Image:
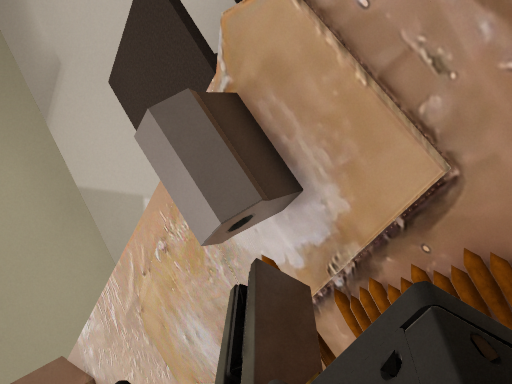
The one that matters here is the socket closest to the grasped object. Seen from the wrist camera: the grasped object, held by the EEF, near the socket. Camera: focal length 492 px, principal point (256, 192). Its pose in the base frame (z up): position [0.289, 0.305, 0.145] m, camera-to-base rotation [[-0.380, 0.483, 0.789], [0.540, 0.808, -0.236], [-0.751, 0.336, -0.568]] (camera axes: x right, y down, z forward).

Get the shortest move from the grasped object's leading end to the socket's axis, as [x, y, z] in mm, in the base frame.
[-2.7, 0.0, 2.0]
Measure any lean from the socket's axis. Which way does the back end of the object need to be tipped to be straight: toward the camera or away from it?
The back end needs to be tipped away from the camera.
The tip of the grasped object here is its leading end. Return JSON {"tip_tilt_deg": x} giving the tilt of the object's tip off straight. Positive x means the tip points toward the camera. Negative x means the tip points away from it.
{"tip_tilt_deg": -5}
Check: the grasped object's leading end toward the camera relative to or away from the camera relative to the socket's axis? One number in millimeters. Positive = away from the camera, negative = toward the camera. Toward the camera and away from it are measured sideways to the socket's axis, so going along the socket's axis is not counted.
3
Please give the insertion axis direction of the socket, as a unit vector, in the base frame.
[0.00, -1.00, 0.00]
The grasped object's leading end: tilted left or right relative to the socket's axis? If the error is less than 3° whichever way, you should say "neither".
neither
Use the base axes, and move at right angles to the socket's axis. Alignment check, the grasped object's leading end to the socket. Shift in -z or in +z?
+z
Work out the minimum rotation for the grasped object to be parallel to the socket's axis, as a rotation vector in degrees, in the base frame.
[-3, 0, -4]
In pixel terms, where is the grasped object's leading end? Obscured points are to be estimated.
(261, 254)
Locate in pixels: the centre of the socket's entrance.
(240, 223)
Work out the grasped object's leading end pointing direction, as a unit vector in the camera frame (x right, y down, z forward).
[-0.53, -0.79, 0.32]
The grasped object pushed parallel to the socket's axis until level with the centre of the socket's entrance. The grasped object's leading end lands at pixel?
(242, 224)
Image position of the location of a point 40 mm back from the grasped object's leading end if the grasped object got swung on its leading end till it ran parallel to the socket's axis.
(317, 340)
